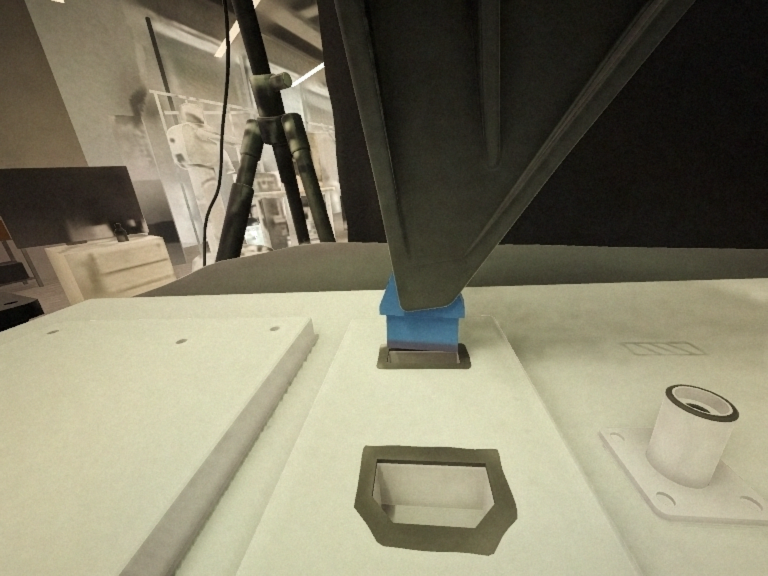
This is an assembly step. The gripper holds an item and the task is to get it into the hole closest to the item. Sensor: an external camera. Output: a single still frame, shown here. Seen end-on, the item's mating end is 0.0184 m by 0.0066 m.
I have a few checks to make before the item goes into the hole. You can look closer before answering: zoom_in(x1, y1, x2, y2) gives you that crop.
zoom_in(350, 270, 480, 400)
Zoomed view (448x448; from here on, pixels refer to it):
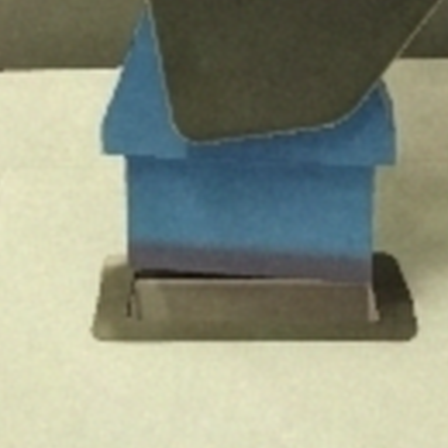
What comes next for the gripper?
Swing the item's back end 8.9 deg toward the camera, pivoting on its bottom. Twist it 7.7 deg counterclockwise, as seen from its back end. Then slide it straight in.
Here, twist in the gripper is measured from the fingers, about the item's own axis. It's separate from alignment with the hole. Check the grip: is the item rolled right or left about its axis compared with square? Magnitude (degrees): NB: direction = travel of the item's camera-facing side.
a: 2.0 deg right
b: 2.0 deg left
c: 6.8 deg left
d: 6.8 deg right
c
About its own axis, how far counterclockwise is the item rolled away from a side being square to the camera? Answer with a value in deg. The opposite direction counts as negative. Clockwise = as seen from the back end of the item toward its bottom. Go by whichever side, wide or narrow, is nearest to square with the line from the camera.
-6.7
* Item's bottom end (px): (251,259)
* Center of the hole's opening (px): (251,294)
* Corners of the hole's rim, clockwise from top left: (133,269), (370,268), (383,321), (125,321)
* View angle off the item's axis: 67.4 deg
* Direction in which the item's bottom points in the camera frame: [0.03, 0.98, 0.20]
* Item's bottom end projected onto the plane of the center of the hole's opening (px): (252,293)
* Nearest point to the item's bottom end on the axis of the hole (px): (250,259)
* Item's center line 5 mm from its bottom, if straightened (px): (249,202)
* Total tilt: 8.9 deg
